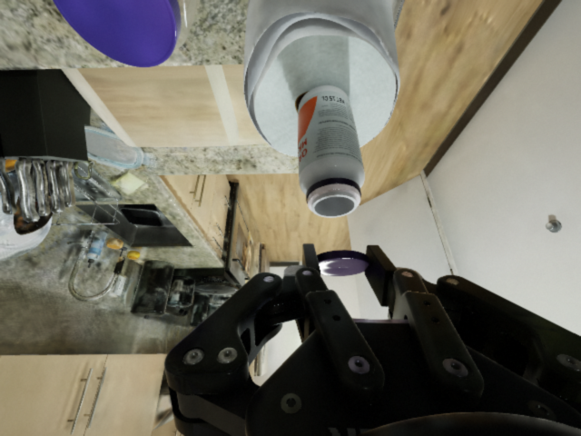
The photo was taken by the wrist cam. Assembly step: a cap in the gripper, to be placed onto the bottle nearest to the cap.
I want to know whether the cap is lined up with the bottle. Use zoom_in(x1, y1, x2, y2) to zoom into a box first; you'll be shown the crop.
zoom_in(280, 180, 420, 320)
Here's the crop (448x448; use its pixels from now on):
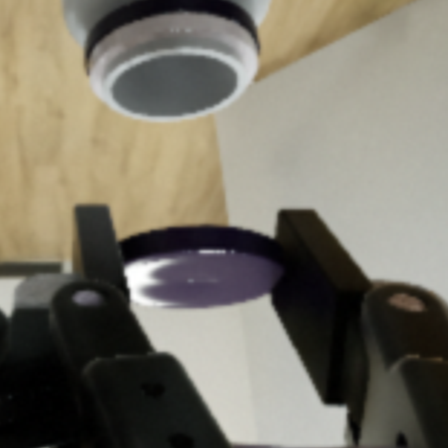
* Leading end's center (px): [191, 259]
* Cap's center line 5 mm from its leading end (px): [193, 282]
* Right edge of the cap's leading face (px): [285, 254]
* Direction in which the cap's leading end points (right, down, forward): [0.02, -0.87, 0.50]
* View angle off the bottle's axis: 60°
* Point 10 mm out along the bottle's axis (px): [178, 128]
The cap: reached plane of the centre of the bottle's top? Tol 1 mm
No
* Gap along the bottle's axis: 36.7 mm
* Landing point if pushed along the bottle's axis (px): [175, 106]
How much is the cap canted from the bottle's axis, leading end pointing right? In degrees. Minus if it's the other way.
1
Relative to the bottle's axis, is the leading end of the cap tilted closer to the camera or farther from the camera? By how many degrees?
Farther, 2°
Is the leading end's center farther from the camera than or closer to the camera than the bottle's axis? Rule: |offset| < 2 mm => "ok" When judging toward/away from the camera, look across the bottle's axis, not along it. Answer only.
Farther
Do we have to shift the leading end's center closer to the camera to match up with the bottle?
Yes
